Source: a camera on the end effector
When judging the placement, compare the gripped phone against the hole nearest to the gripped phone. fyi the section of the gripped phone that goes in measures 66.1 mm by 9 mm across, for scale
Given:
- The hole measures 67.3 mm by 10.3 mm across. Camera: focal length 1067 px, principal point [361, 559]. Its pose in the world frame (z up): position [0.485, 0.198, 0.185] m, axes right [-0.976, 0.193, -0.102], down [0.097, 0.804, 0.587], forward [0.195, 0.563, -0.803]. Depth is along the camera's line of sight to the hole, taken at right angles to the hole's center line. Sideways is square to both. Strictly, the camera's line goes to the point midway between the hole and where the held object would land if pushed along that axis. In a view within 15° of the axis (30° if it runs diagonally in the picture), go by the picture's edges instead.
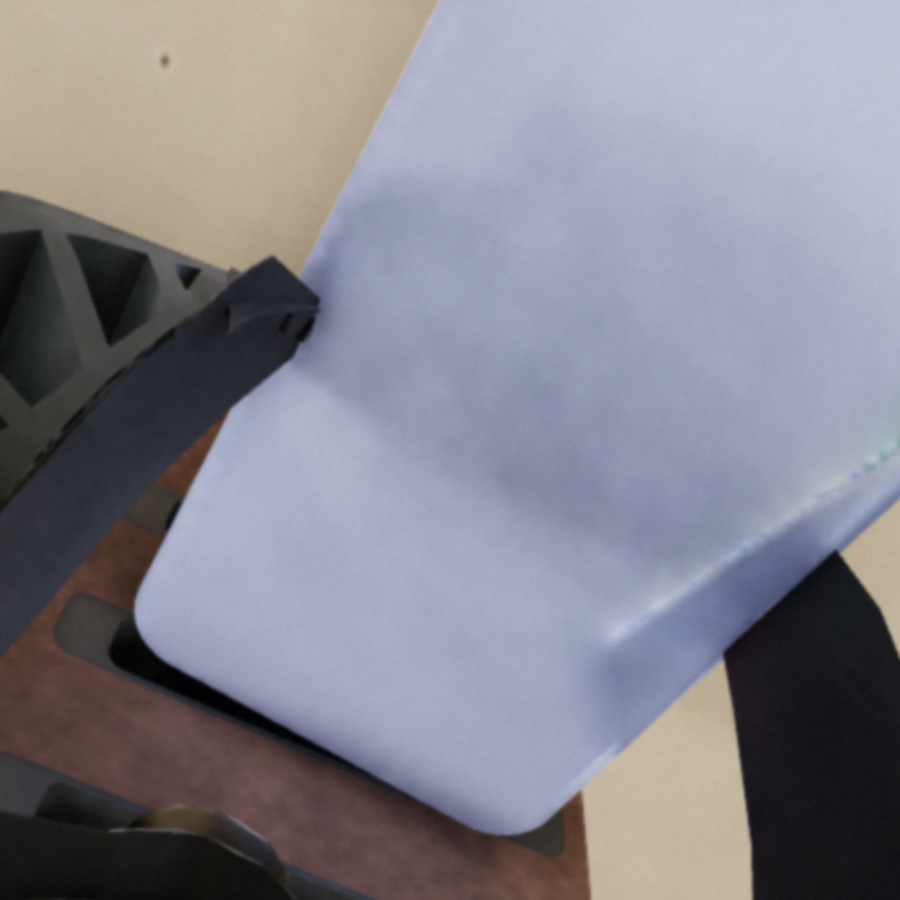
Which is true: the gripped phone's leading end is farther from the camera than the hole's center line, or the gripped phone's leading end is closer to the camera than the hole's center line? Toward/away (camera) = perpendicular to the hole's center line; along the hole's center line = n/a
closer

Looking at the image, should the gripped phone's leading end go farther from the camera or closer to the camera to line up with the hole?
farther

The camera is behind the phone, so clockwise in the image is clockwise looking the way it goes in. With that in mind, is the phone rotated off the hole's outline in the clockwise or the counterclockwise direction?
It's rotated off in the clockwise direction.

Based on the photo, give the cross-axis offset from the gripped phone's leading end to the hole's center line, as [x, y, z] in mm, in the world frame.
[-0.4, 0.3, -2.5]

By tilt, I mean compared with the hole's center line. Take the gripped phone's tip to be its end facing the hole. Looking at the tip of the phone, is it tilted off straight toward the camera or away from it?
Away

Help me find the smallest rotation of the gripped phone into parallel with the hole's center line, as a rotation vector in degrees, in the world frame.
[2, -2, 1]

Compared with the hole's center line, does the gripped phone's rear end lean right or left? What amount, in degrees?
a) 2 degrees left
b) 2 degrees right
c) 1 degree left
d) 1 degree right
b

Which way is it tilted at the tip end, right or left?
left
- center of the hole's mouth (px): [324, 728]
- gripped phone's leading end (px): [324, 731]
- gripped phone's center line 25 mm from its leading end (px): [406, 625]
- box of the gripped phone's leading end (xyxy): [146, 628, 492, 833]
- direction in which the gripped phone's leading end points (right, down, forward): [-0.45, 0.66, 0.60]
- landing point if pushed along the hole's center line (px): [319, 739]
